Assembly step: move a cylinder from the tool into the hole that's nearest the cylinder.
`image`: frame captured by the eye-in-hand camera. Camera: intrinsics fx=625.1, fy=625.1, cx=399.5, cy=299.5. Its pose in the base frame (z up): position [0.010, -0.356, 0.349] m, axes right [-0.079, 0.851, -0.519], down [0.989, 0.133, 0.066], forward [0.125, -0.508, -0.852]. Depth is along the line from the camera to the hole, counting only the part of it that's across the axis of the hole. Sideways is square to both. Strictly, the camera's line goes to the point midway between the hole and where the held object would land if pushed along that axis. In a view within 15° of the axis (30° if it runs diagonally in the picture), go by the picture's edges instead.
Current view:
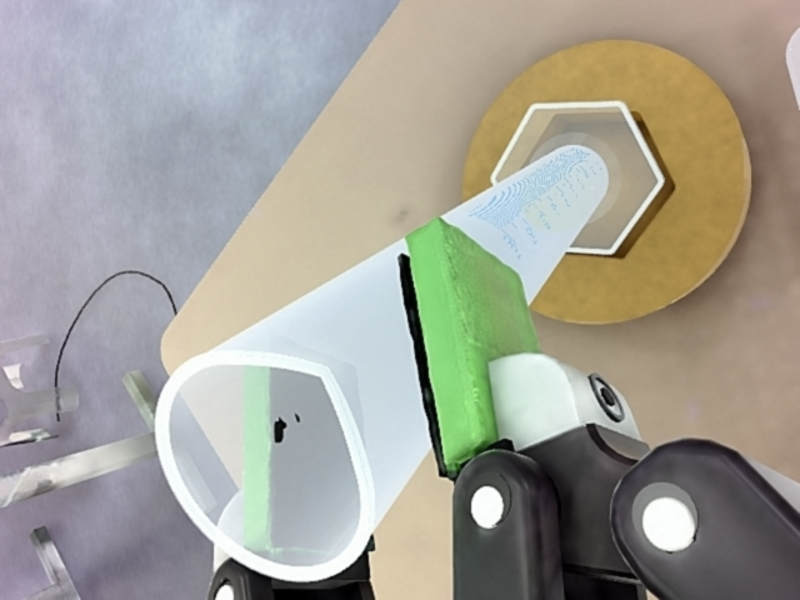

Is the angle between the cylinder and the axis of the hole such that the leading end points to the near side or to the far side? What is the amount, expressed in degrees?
Far side, 12°
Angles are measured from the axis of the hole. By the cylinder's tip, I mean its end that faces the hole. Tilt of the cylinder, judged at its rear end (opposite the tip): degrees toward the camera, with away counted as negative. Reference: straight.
12°
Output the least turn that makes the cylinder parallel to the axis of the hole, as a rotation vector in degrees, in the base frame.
[8, -14, 0]
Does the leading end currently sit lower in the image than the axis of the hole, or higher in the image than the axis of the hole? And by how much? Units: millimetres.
Higher, 1 mm
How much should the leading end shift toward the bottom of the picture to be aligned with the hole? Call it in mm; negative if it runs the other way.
1
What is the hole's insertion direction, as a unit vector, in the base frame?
[0.00, 0.00, -1.00]
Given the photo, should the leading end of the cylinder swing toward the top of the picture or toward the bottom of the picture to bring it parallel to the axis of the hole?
Down
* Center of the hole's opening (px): x=588, y=185
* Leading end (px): x=573, y=179
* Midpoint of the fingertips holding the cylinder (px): x=373, y=308
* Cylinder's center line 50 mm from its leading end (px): x=552, y=198
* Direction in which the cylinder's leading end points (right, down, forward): [0.40, -0.32, 0.86]
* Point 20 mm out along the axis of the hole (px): x=576, y=181
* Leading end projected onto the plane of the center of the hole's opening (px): x=585, y=183
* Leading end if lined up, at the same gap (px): x=576, y=181
